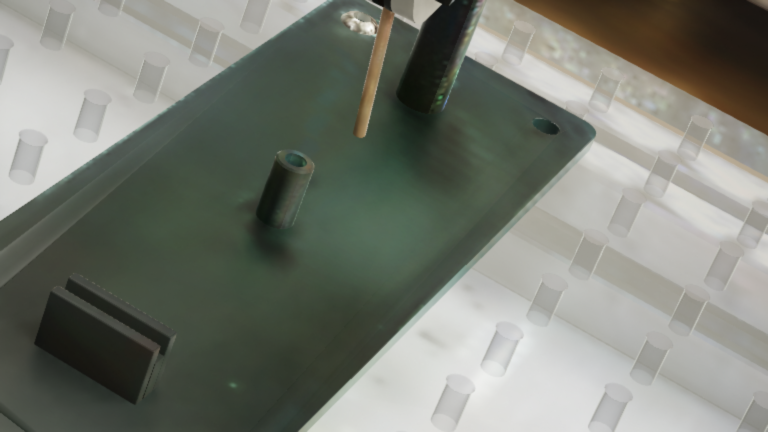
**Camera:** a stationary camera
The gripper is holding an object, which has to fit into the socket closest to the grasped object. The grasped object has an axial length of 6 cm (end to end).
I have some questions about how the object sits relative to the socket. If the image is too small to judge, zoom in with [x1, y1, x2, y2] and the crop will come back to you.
[170, 0, 440, 270]
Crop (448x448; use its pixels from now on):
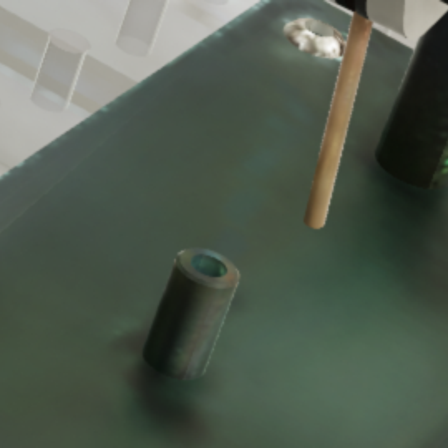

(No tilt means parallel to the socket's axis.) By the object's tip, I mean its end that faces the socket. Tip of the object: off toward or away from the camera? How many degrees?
Toward, 3°

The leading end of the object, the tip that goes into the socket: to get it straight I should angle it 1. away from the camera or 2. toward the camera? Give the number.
1

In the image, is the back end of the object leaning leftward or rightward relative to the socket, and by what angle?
Leftward, 7°

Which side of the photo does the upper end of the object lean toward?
The left.

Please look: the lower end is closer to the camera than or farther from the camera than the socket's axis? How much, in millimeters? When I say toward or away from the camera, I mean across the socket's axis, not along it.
Closer, 0.4 mm

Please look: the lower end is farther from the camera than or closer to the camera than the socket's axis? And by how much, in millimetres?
Closer, 0.4 mm
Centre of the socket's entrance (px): (208, 265)
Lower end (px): (313, 224)
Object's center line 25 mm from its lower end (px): (359, 32)
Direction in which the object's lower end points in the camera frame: [-0.22, 0.86, 0.47]
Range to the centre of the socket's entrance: 47.4 cm
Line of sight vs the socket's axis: 60 deg
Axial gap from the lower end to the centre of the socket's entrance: 10.5 mm
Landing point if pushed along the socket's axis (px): (285, 296)
